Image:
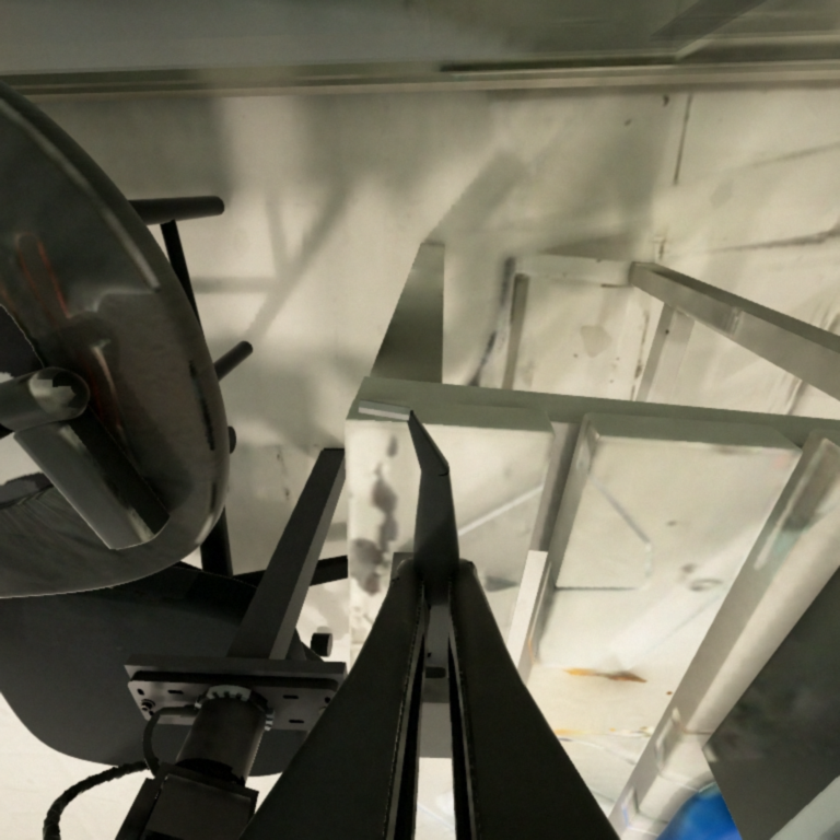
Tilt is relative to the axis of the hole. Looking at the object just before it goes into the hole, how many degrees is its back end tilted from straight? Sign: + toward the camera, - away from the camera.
+17°

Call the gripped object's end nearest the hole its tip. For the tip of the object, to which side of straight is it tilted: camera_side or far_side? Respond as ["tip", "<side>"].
["tip", "far_side"]

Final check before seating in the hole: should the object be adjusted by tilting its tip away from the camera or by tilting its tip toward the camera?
It should be adjusted by tilting its tip 17° toward the camera.

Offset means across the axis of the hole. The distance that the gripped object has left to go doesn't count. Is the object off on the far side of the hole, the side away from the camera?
Yes

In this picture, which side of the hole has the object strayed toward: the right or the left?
It has strayed toward the right.

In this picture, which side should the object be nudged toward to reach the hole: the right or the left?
It should be nudged toward the left.

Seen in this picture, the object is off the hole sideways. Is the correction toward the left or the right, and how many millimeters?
Toward the left, 2.4 mm
